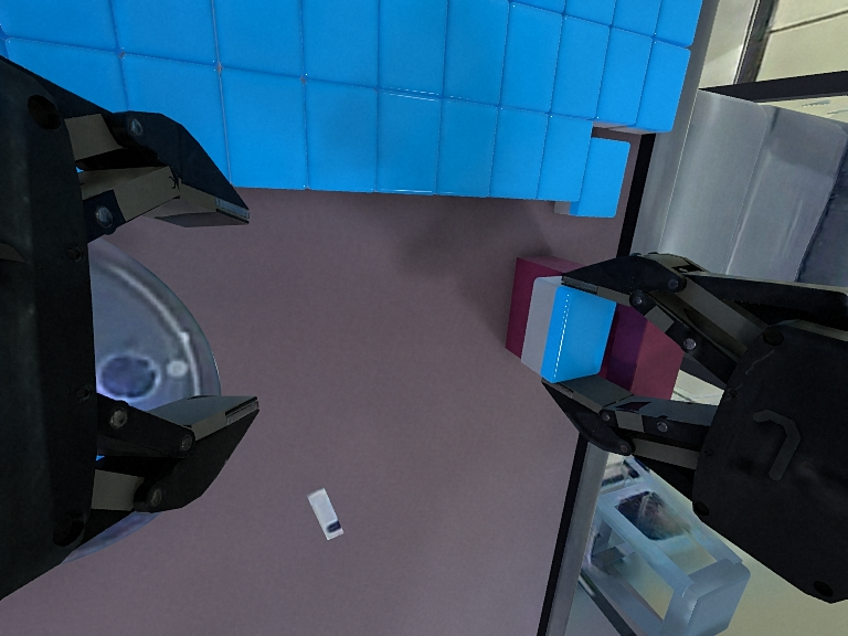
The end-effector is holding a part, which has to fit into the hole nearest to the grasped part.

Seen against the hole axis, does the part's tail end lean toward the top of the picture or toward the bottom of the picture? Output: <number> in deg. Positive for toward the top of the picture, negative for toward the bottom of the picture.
-1
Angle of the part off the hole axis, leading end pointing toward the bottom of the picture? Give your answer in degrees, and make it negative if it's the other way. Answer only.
-1
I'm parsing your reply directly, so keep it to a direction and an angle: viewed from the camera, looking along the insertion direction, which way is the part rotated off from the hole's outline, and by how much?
clockwise 2°
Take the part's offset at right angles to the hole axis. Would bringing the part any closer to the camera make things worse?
Yes
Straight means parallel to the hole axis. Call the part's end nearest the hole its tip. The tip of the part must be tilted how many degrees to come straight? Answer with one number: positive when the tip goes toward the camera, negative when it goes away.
+3°
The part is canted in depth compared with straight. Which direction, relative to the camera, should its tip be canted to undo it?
Toward the camera
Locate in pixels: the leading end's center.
(591, 323)
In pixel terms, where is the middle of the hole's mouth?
(591, 347)
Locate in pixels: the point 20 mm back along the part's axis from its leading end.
(565, 327)
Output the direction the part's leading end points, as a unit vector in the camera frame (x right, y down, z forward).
[0.90, -0.09, 0.42]
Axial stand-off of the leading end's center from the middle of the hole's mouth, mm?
9 mm
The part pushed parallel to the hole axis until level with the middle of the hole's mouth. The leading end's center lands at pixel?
(603, 322)
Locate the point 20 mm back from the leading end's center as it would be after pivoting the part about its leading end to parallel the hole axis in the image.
(563, 326)
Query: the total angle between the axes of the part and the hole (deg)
3
